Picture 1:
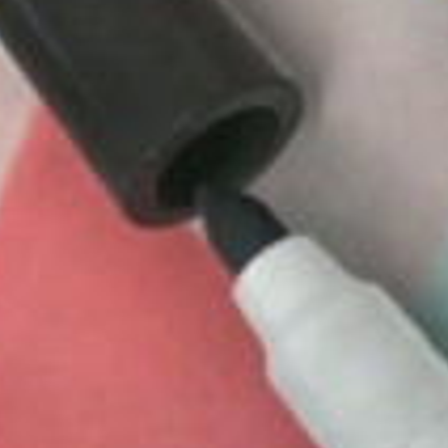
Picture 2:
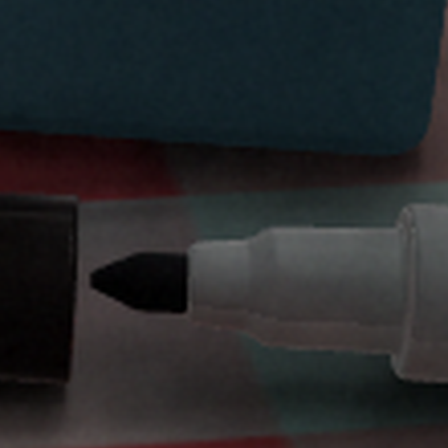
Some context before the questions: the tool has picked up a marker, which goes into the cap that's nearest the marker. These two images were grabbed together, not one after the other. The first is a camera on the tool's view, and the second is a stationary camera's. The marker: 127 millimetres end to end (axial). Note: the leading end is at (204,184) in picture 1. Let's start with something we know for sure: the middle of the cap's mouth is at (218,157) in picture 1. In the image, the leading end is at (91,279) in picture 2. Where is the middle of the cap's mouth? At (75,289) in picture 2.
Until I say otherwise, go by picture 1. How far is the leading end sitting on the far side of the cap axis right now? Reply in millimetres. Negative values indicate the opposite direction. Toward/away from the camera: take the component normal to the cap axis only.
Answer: -0.8
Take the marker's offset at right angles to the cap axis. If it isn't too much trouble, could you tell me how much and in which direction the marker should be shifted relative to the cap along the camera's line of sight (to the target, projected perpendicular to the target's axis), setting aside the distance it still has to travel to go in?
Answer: 0.8 mm away from the camera
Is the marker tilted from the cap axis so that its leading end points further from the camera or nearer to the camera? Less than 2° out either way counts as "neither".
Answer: neither
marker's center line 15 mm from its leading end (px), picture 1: (326,334)
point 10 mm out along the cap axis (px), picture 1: (297,256)
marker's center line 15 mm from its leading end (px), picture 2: (267,286)
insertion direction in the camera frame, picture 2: [-1.00, -0.05, 0.00]
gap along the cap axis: 1.3 mm
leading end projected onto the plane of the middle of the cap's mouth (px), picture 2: (75,278)
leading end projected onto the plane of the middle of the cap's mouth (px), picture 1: (194,171)
